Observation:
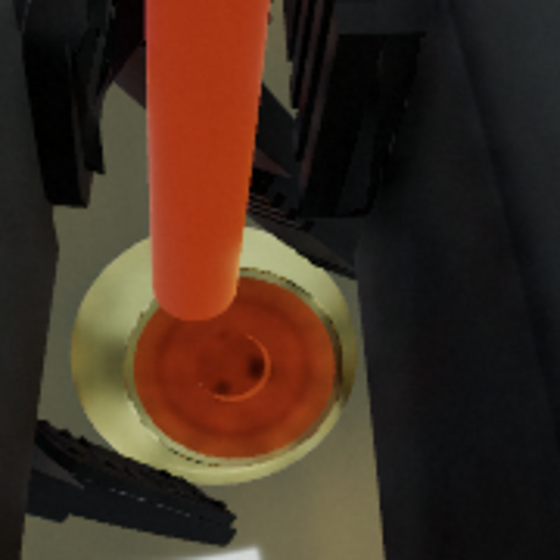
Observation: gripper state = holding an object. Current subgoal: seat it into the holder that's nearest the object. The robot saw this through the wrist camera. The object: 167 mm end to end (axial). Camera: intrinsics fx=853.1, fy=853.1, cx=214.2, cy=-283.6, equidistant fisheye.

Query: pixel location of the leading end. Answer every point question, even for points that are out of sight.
(194, 288)
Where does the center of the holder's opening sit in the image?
(234, 368)
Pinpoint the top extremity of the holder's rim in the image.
(234, 279)
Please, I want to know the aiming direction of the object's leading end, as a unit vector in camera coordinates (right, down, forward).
[-0.04, 0.91, 0.42]
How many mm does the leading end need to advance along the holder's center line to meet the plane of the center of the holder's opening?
Can't tell exactly from nearly end-on: probably 9 to 25 mm. A look from the side would help.
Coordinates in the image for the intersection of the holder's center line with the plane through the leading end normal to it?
(245, 374)
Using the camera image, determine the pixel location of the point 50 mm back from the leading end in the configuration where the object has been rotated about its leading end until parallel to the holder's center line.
(208, 264)
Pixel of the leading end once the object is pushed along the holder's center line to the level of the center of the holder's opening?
(191, 293)
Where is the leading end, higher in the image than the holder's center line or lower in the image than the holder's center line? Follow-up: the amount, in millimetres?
higher, 12.9 mm
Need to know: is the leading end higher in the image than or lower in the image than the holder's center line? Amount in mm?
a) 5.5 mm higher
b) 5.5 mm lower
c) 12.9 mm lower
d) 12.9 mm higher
d
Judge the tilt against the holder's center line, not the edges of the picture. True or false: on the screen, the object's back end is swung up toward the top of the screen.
True
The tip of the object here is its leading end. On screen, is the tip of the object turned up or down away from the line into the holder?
down
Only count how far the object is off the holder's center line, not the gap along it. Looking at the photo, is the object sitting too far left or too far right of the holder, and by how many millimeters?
Too far left, 7.0 mm
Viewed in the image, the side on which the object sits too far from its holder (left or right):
Left
